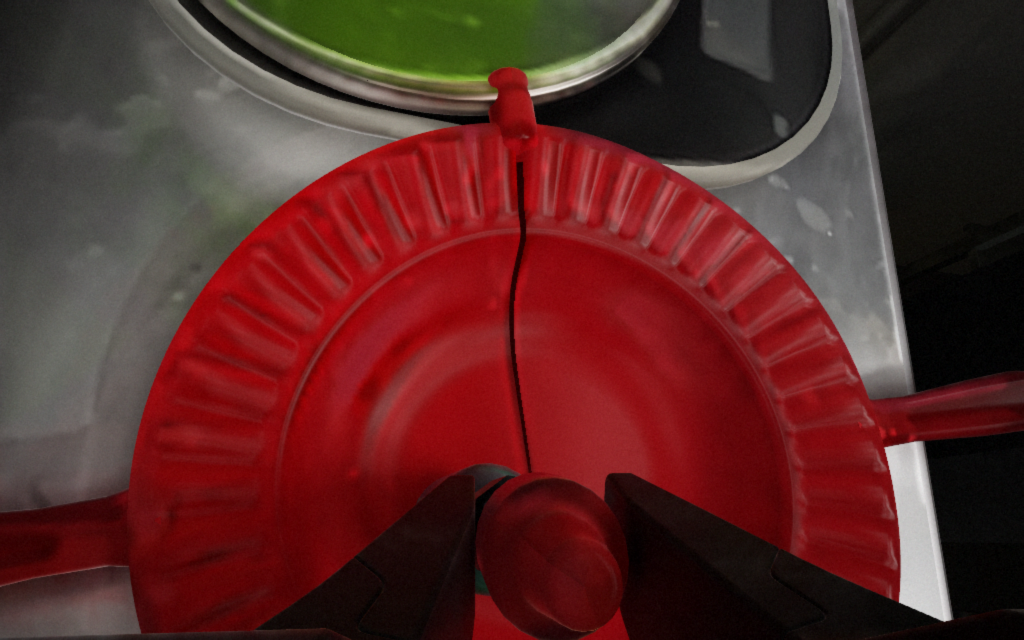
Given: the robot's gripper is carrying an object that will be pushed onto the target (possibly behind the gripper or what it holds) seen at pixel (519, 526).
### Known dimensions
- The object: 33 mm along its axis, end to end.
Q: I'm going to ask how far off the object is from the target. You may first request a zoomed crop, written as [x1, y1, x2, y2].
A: [430, 340, 730, 640]
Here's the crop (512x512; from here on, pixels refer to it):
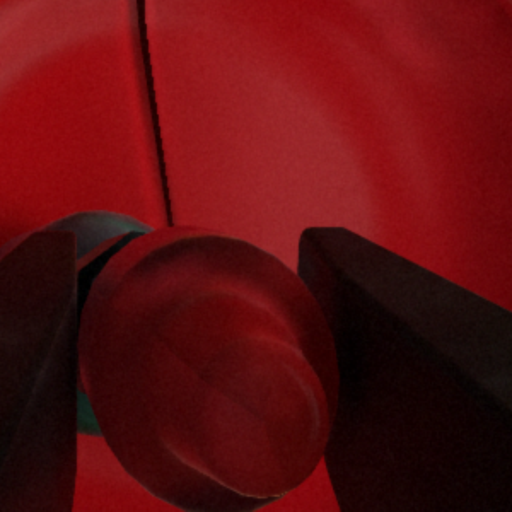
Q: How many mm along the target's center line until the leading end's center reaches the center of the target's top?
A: Can't tell exactly when looking along the axis: about 0 to 10 mm. A look from the side would settle it.
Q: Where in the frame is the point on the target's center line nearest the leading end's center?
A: (167, 317)
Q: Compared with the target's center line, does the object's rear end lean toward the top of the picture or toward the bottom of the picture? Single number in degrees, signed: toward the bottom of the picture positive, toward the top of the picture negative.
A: +7.0
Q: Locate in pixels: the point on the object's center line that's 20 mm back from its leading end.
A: (216, 383)
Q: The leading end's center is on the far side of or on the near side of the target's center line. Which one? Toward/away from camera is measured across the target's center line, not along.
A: far side
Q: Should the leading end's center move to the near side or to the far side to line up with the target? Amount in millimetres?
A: near side, 2.0 mm
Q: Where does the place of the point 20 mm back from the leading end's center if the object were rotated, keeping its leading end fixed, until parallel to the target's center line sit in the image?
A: (261, 349)
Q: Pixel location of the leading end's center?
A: (188, 345)
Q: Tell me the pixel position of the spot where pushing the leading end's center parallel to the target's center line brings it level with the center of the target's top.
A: (173, 344)
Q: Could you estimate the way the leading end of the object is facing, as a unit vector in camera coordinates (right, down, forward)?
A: [-0.07, 0.19, 0.98]
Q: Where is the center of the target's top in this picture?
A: (153, 317)
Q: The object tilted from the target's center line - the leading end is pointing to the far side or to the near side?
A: far side
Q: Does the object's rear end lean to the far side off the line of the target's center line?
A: no
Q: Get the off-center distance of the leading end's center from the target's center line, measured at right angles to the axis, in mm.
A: 3.2 mm
